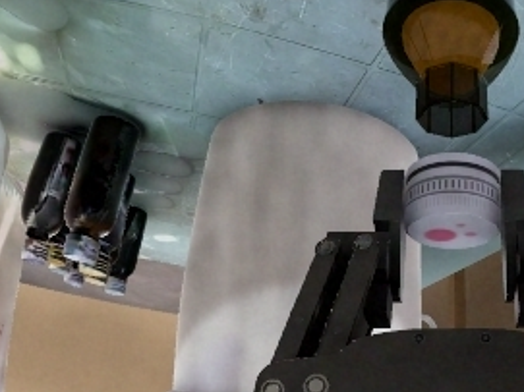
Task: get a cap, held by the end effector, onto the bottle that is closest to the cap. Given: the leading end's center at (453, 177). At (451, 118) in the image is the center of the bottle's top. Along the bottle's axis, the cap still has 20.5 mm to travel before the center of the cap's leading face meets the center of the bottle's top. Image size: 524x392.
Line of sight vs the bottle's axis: 56°

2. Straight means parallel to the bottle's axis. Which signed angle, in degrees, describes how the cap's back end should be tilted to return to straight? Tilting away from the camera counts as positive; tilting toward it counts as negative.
+2°
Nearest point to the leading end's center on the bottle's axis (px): (452, 174)

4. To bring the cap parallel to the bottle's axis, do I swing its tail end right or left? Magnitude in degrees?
Right, 1°
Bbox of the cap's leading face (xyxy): [405, 152, 500, 198]
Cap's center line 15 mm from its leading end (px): (452, 221)
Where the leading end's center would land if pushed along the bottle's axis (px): (452, 121)

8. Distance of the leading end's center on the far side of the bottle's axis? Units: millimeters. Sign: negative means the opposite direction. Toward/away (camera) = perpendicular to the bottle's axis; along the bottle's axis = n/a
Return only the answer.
+2

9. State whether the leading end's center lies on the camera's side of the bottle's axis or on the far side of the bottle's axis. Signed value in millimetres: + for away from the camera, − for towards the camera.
+2
